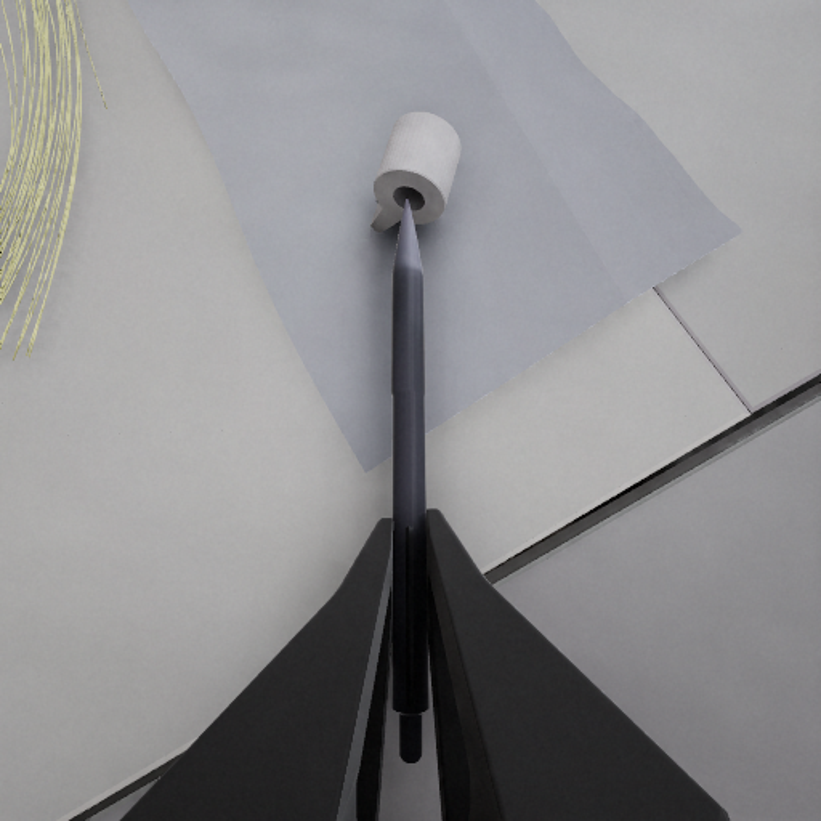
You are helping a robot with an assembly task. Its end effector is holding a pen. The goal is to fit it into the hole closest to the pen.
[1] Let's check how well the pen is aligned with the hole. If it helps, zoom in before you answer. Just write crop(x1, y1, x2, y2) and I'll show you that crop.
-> crop(330, 140, 500, 310)
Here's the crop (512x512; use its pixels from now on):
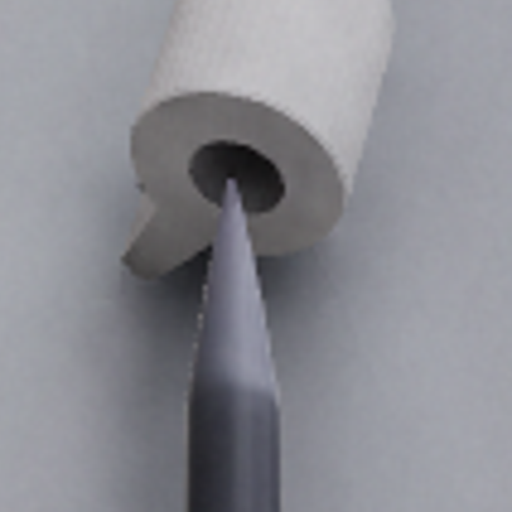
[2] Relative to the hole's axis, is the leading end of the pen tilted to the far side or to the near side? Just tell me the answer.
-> Far side
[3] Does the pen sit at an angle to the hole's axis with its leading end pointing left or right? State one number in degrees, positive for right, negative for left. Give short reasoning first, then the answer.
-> Leading end at [231, 180]
30 mm back along its center line: [233, 454]
If it were straight, that would be at [148, 445]
The difference has a component of 83.6 px right
At about 10.92 px/mm, that's 83.6 / 10.92 = 7.7 mm
Its tail end leans asin(7.7 / 30) = 15° that way, so its leading end points left
Final answer: -15
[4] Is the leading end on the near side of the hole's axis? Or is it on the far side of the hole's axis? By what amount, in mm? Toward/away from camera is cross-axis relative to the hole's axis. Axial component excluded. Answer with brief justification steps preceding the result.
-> Leading end at [231, 180], hole at [236, 179]
Gap along the axis ≈ 1.9 mm
Pushed straight in, it lands at [235, 164]
Its miss has a component of 13.3 px to the near side
Scale that way ≈ 6.89 px/mm
Offset = 13.3 / 6.89 = 1.9 mm
Final answer: Near side, 1.9 mm
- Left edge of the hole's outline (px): [189, 161]
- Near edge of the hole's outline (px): [247, 145]
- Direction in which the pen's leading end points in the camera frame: [-0.01, -0.96, 0.27]
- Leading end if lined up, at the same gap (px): [231, 194]
